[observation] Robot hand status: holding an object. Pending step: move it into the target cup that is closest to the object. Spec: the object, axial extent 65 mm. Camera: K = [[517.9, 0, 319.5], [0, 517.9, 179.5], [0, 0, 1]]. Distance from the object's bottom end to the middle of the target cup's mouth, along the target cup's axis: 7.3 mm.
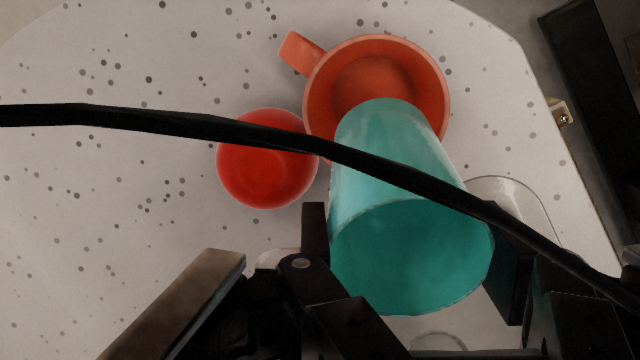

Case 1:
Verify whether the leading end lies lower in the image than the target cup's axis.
yes

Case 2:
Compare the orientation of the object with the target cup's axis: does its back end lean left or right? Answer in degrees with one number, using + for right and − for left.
+5

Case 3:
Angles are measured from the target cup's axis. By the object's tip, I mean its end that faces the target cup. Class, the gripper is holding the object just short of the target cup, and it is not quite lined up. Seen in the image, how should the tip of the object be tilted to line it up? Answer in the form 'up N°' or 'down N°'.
down 22°

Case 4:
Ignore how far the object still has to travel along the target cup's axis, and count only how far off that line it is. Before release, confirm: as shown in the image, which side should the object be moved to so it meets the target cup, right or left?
Left

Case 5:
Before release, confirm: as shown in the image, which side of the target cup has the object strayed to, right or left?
Right

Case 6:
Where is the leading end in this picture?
(382, 139)

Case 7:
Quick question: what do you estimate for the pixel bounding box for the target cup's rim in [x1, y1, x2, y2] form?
[307, 38, 445, 176]

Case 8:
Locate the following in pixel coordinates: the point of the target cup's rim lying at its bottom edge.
(373, 176)

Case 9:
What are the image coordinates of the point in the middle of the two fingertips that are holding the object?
(395, 221)

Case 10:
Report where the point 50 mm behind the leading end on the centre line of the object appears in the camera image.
(400, 226)

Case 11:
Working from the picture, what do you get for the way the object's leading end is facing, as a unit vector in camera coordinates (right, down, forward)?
[-0.02, -0.60, 0.80]

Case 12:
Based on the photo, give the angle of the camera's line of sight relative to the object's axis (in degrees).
34°

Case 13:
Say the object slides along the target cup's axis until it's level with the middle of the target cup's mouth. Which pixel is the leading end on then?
(381, 135)

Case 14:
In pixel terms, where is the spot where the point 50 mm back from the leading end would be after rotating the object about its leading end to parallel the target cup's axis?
(387, 169)
